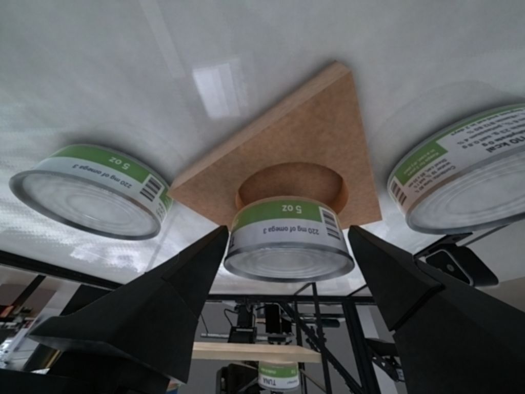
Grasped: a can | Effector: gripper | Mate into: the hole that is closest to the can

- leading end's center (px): (283, 225)
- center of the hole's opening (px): (289, 206)
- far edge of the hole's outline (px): (291, 231)
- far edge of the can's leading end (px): (286, 244)
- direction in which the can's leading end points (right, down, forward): [0.04, -0.78, 0.63]
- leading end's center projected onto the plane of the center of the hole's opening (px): (283, 217)
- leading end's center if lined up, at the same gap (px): (290, 214)

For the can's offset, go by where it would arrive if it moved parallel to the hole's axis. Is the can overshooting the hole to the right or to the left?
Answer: left

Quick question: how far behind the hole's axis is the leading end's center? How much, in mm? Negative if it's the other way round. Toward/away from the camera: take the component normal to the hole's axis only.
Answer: 15

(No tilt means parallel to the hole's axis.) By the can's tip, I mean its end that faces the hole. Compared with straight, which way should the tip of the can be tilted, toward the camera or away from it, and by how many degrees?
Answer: Away from the camera, 1.5°

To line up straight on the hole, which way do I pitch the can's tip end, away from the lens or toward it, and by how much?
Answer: Away from the lens, 1.5°
